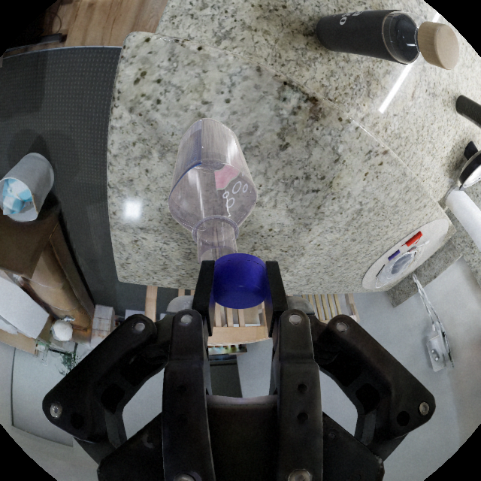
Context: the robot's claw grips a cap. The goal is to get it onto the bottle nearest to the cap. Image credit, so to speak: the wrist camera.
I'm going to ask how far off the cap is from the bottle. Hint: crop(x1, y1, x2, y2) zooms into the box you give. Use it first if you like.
crop(160, 220, 310, 370)
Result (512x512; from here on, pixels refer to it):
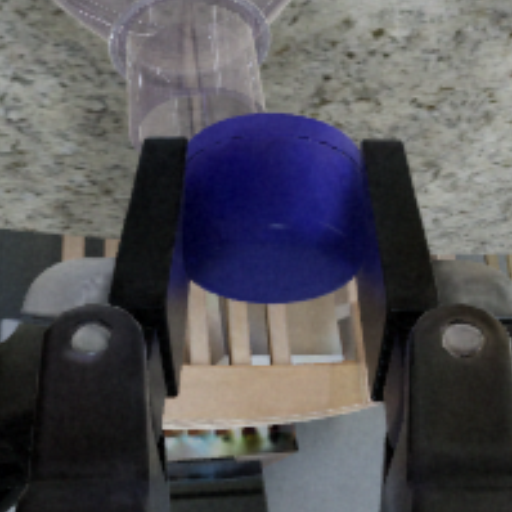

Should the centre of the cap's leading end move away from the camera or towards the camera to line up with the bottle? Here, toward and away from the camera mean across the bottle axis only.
away

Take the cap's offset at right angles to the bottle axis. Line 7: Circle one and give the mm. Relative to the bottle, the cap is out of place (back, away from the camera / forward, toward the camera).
Forward, toward the camera, 4.7 mm

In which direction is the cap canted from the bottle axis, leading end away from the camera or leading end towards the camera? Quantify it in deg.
1° away

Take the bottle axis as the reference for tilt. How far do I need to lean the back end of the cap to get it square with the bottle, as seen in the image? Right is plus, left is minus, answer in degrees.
9°

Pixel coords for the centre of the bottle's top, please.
(198, 131)

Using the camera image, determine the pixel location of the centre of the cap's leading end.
(271, 165)

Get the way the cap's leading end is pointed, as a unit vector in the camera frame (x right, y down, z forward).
[0.00, -0.76, 0.65]

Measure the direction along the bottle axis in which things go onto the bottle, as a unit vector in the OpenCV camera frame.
[-0.15, -0.76, 0.64]

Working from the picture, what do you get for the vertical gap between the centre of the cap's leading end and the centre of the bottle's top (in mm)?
12.3

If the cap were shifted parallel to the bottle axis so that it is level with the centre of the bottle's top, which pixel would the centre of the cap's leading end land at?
(260, 107)
